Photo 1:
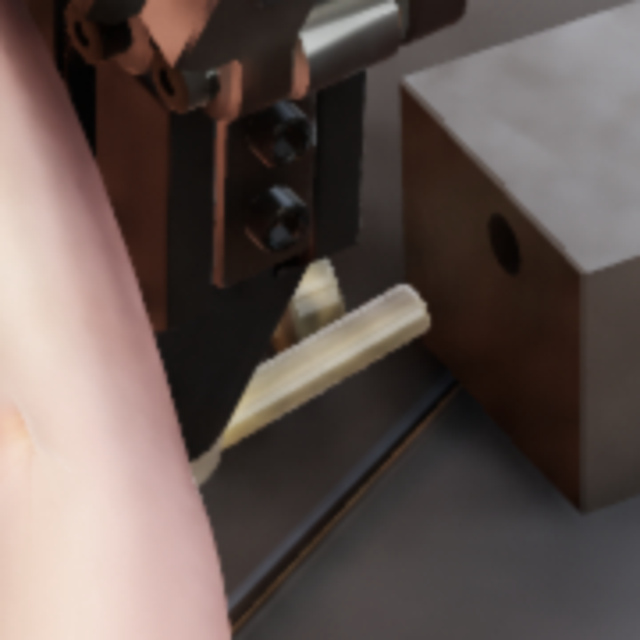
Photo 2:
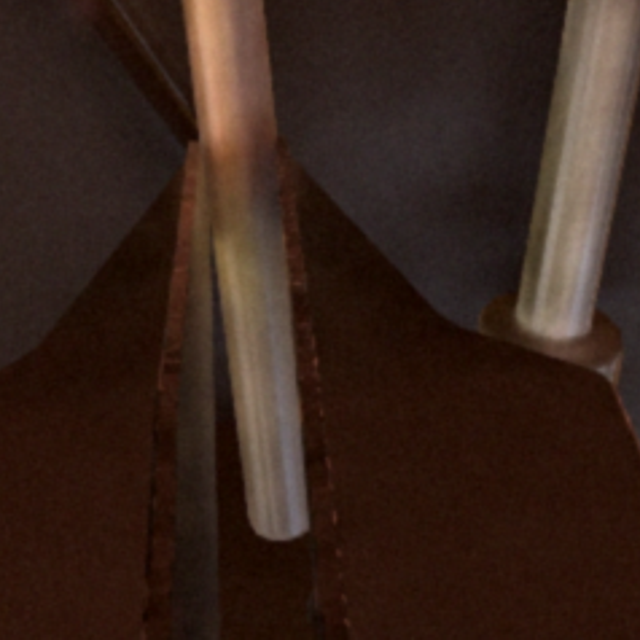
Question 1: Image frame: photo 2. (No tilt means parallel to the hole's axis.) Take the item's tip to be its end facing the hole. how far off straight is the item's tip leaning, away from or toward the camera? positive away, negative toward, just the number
-5.7°
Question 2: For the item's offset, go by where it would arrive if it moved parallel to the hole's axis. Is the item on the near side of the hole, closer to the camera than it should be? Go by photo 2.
Yes
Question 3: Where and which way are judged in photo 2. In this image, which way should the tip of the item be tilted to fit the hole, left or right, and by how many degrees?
Left, 8.8 degrees
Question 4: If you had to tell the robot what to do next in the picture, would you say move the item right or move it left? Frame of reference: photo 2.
I'd say move it right.
